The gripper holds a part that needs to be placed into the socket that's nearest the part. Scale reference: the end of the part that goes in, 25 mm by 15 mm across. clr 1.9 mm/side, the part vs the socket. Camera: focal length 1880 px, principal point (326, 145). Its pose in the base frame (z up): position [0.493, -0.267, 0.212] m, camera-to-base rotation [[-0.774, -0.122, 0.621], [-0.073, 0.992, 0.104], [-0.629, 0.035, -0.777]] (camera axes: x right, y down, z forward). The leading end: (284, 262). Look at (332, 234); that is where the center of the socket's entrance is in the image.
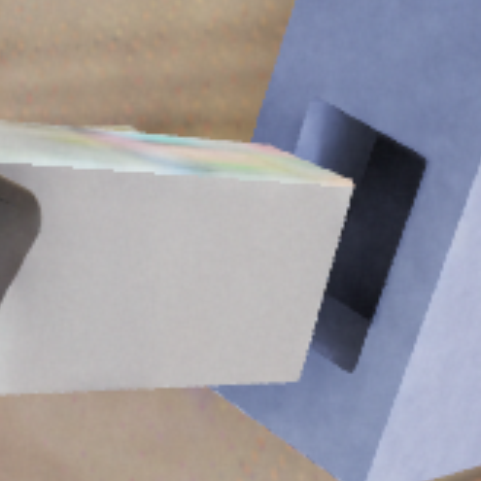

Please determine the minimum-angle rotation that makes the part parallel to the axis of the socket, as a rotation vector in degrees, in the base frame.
[-6, -3, 0]
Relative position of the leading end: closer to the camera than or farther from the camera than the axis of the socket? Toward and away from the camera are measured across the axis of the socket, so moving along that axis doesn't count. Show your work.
Leading end at (284, 262), socket at (332, 234)
Gap along the axis ≈ 6.7 mm
Pushed straight in, it lands at (320, 257)
Its miss has a component of 15.2 px farther from the camera
Scale that way ≈ 6.39 px/mm
Offset = 15.2 / 6.39 = 2.4 mm
Final answer: farther
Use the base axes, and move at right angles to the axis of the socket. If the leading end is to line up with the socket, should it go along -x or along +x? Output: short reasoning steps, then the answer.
Move down in the image ≈ -2.6 mm, along [-0.25, 0.97, 0.00]
Move farther from the camera ≈ -2.4 mm, along [0.97, 0.25, 0.00]
x: -2.6 × -0.25 + -2.4 × 0.97 = -1.7 mm
Final answer: -x
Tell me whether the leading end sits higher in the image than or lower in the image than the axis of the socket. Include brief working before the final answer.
Leading end at (284, 262), socket at (332, 234)
Gap along the axis ≈ 6.7 mm
Pushed straight in, it lands at (320, 257)
Its miss has a component of 21.3 px down in the image
Scale that way ≈ 8.27 px/mm
Offset = 21.3 / 8.27 = 2.6 mm
Final answer: lower
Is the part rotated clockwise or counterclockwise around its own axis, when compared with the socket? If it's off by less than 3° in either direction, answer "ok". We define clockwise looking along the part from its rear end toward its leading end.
counterclockwise
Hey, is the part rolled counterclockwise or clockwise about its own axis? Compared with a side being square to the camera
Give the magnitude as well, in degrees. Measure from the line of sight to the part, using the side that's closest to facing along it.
clockwise, 18°
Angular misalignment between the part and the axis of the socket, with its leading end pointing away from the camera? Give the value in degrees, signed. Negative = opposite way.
-2
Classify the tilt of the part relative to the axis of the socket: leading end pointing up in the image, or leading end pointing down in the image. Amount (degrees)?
down, 6°
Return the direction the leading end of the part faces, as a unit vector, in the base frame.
[-0.06, 0.10, -0.99]
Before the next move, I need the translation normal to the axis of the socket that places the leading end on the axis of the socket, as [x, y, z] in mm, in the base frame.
[-1.7, -3.1, 0.0]
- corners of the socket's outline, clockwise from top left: (313, 94), (429, 159), (352, 376), (244, 303)
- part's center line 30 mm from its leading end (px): (93, 255)
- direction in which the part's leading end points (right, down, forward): [0.66, 0.07, 0.75]
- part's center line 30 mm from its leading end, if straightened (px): (102, 285)
